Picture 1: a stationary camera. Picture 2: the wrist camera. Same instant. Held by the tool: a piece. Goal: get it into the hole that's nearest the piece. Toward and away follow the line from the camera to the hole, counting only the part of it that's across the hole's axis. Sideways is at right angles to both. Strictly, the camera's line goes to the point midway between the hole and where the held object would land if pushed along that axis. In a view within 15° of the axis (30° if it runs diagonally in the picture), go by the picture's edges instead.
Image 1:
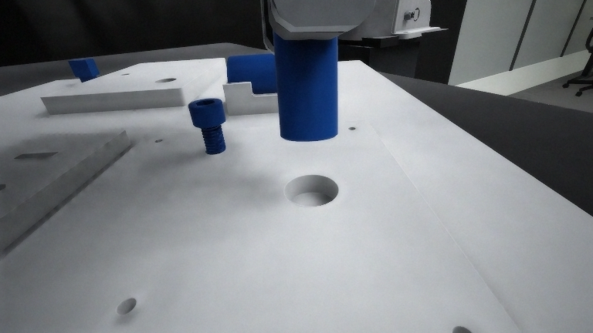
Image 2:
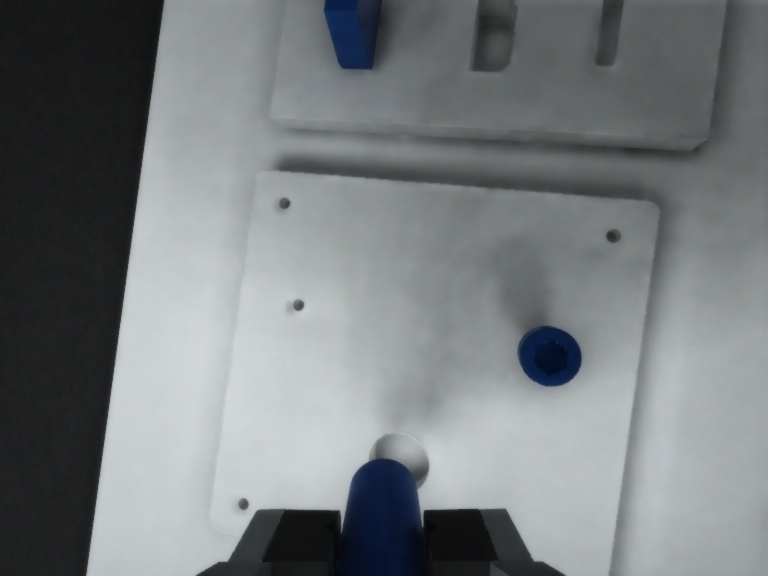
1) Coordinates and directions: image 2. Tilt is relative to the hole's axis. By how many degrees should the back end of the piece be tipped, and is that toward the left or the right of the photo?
12°, toward the left.
